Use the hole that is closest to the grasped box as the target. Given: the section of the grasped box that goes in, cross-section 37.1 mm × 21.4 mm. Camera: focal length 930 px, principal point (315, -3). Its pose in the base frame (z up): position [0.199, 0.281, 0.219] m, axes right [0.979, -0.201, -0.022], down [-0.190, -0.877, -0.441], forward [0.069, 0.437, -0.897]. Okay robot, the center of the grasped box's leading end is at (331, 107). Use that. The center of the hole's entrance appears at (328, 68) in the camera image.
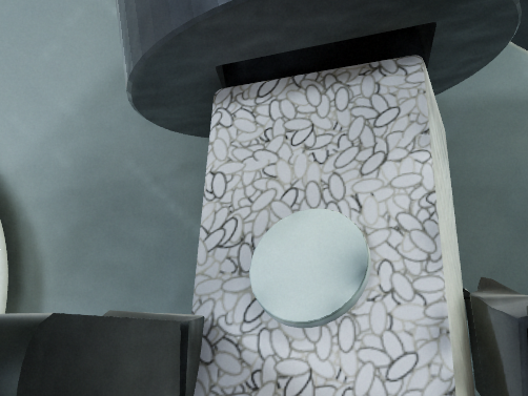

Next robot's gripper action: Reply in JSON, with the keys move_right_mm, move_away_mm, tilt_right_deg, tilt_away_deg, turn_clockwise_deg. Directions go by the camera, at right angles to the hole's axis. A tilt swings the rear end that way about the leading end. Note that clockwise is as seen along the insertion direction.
{"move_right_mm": 0.9, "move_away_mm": -2.7, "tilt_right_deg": 10, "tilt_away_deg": 19, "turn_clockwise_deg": 12}

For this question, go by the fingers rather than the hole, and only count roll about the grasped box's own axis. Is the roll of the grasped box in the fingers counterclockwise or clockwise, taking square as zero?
Counterclockwise

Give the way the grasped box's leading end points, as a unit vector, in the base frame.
[0.19, 0.93, -0.31]

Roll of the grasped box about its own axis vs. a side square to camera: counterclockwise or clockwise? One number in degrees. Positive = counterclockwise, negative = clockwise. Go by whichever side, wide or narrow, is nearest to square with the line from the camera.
15

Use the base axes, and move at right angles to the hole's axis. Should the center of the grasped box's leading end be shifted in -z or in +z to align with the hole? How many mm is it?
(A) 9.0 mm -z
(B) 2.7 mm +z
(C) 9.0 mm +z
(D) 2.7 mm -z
B

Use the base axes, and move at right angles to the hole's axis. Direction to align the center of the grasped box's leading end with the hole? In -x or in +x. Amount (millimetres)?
0.7 mm +x

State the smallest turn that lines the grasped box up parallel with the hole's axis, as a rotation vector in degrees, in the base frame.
[18, 0, 11]

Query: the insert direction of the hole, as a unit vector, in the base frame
[0.00, 1.00, 0.00]

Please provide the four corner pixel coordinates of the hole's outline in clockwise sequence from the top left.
(214, 66), (437, 21), (427, 70), (230, 110)

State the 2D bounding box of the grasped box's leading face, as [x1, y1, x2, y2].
[213, 51, 444, 156]

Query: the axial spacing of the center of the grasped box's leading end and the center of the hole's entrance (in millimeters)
6.4

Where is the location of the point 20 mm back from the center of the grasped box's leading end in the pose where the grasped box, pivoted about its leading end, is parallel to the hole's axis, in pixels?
(356, 216)

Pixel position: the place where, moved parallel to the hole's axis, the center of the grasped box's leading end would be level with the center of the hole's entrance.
(324, 74)

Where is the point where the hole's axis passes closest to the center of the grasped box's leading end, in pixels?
(335, 101)
